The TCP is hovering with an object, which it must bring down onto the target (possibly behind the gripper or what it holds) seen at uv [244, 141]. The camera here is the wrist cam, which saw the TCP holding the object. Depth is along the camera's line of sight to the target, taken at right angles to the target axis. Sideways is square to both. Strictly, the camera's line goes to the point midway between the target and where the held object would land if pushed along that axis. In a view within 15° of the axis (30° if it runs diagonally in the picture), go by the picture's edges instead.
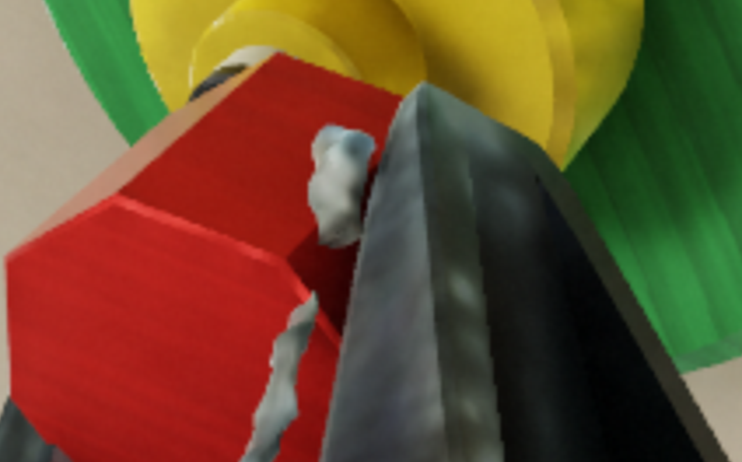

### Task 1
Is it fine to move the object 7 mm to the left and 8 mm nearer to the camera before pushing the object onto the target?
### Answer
No. That move goes the wrong way. Shift the object 7 mm to the left and 8 mm further from the camera. Then push it straight on.
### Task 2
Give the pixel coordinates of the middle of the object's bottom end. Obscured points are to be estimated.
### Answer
[344, 242]
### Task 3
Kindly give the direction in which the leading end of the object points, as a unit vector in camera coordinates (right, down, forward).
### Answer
[0.42, -0.51, 0.75]
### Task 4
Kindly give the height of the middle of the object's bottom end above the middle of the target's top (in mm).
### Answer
9 mm
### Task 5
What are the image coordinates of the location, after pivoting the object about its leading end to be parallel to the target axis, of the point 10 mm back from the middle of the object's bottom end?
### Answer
[245, 353]
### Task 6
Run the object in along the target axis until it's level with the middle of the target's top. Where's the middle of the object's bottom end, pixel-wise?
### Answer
[420, 155]
